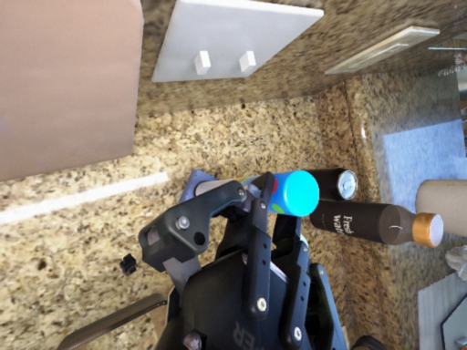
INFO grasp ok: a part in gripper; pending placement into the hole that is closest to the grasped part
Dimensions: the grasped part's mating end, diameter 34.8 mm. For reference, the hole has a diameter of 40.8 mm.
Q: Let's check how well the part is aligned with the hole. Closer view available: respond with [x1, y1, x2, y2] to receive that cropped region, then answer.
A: [170, 150, 270, 250]
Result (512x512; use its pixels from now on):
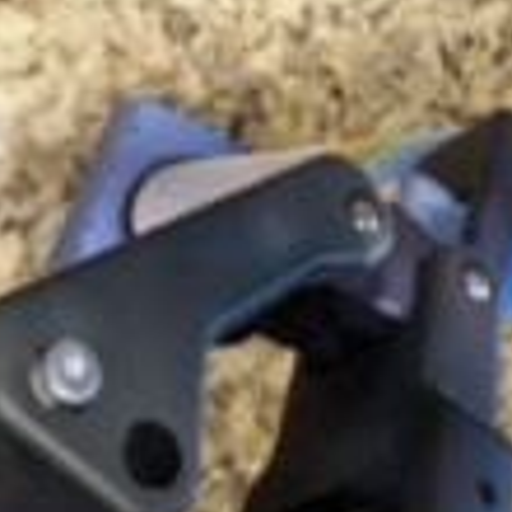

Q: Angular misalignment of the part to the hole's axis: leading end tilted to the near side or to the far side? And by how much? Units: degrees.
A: Hard to tell from this view: somewhere between 16° to the near side and 14° to the far side. I'd look again from closer, or from another side.

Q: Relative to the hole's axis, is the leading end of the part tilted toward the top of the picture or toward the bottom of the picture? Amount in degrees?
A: Hard to tell from this view: somewhere between 9° up and 20° down. A closer look or another angle would help.

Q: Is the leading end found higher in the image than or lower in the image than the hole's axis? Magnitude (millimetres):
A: higher, 1.5 mm

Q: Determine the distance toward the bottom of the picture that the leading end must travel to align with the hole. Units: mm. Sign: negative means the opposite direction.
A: +1.5
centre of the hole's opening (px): [184, 222]
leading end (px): [183, 217]
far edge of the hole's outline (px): [240, 230]
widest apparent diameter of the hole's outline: 124 px
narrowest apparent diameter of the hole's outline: 116 px
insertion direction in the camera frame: [-0.46, 0.02, 0.89]
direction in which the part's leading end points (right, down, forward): [-0.43, 0.08, 0.90]

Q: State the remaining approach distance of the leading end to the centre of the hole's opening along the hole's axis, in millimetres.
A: Can't tell exactly from this far: probably 0 to 33 mm. A closer look would settle it.
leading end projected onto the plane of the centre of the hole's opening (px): [171, 215]
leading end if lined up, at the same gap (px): [197, 224]
